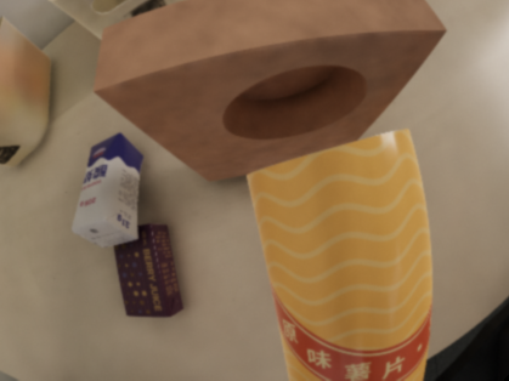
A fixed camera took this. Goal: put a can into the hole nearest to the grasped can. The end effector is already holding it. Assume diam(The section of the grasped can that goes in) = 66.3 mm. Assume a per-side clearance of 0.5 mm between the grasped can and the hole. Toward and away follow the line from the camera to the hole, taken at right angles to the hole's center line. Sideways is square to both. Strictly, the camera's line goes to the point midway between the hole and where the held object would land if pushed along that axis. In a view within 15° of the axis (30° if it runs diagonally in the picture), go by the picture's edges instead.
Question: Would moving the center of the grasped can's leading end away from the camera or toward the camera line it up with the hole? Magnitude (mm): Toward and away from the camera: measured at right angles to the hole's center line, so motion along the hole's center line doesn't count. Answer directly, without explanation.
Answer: 5.8 mm away
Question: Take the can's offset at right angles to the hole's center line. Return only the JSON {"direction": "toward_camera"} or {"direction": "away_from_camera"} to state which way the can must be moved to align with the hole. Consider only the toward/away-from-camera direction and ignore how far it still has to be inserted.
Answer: {"direction": "away_from_camera"}
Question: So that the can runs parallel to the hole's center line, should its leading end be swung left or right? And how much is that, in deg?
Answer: 0.4° right
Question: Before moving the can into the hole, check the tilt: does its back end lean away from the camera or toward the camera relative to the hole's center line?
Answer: away
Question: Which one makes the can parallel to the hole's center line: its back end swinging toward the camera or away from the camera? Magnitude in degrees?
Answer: 9.3° toward
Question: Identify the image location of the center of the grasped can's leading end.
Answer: (328, 155)
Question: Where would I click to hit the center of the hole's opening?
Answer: (297, 110)
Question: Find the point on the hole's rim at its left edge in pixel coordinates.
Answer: (228, 131)
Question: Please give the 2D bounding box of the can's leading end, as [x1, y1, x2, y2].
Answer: [246, 128, 408, 175]
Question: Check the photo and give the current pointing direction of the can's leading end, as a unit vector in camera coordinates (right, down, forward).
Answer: [-0.21, -0.96, 0.18]
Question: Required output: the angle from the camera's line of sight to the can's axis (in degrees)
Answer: 87.1
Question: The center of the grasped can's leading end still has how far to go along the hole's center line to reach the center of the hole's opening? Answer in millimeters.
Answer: 24.2 mm
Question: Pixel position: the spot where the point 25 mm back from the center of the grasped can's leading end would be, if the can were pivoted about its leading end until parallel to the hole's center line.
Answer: (342, 218)
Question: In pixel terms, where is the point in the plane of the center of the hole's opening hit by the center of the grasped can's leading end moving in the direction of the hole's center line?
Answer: (312, 100)
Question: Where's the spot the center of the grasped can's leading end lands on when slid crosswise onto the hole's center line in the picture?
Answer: (311, 162)
